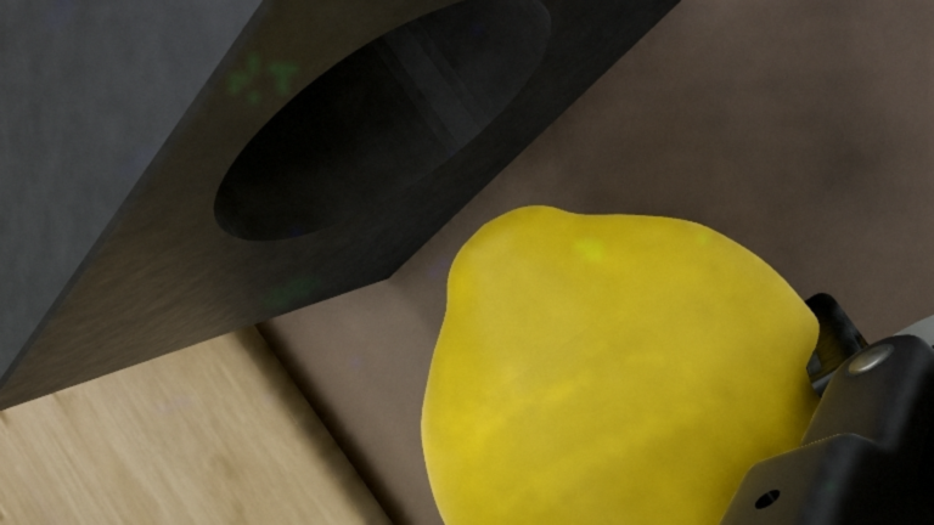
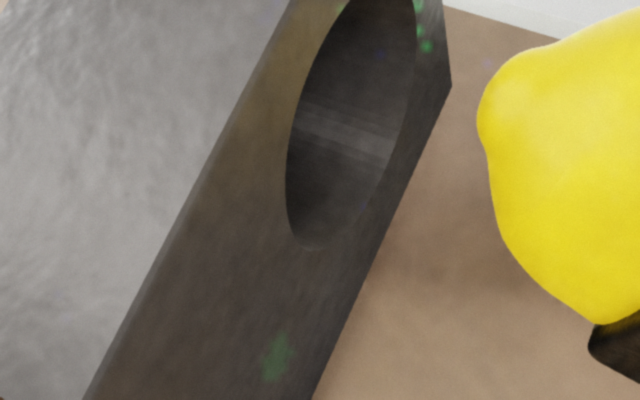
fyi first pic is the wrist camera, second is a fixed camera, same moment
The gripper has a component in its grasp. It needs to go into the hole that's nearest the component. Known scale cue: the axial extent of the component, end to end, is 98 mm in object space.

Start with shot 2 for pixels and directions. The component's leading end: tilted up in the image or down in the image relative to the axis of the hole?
Up
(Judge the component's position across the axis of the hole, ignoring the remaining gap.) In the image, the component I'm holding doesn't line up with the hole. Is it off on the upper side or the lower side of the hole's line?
upper
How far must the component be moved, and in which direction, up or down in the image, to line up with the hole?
16 mm down
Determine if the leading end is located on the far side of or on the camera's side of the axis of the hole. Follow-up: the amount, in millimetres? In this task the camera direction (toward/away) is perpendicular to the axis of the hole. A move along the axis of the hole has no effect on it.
6 mm to the camera's side
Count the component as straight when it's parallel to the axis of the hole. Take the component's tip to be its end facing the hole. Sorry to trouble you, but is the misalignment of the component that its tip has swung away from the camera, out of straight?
No
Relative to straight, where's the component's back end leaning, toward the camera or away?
It's leaning away from the camera.
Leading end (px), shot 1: (485, 223)
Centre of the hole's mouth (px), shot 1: (391, 131)
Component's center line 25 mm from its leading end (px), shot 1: (580, 360)
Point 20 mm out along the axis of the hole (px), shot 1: (455, 224)
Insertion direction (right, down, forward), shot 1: [-0.56, -0.81, 0.18]
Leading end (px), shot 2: (486, 85)
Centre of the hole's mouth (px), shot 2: (359, 124)
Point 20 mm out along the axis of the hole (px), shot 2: (438, 150)
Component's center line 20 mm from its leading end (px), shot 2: (577, 132)
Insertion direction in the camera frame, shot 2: [-0.86, -0.34, 0.37]
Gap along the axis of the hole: 26 mm
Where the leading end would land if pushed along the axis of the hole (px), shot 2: (371, 52)
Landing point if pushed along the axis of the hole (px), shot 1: (389, 86)
